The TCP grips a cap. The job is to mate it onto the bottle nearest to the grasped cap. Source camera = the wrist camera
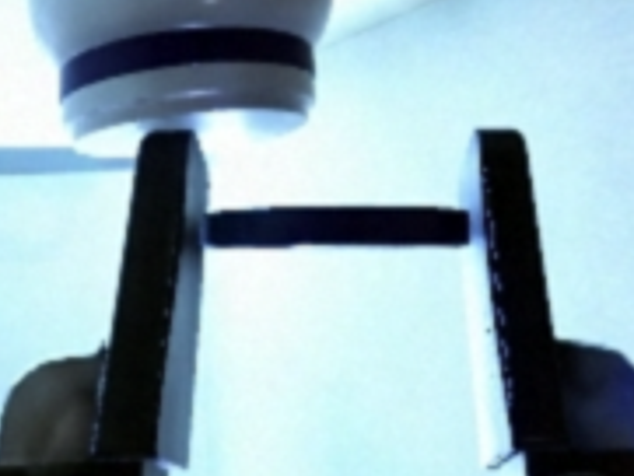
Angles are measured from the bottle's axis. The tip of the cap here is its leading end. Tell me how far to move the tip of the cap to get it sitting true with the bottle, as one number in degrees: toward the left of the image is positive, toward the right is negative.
7.8°
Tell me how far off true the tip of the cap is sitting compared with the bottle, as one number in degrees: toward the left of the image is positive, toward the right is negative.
-7.8°
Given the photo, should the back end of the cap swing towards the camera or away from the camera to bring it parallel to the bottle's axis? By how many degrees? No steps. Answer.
Towards, 1.5°
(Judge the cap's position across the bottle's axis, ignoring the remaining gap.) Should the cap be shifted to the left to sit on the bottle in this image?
Yes
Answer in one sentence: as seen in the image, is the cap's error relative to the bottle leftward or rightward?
Its error is rightward.
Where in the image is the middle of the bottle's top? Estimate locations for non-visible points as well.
[194, 136]
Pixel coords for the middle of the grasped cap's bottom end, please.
[339, 212]
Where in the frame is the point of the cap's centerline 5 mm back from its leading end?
[339, 250]
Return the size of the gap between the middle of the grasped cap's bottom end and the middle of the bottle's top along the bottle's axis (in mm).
13.6 mm
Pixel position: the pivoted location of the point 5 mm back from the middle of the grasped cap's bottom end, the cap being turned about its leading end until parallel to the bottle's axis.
[343, 249]
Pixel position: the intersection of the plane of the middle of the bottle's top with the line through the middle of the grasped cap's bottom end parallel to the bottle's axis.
[327, 118]
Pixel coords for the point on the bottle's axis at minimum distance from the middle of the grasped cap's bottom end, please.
[199, 233]
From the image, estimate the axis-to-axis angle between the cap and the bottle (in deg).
7.9°
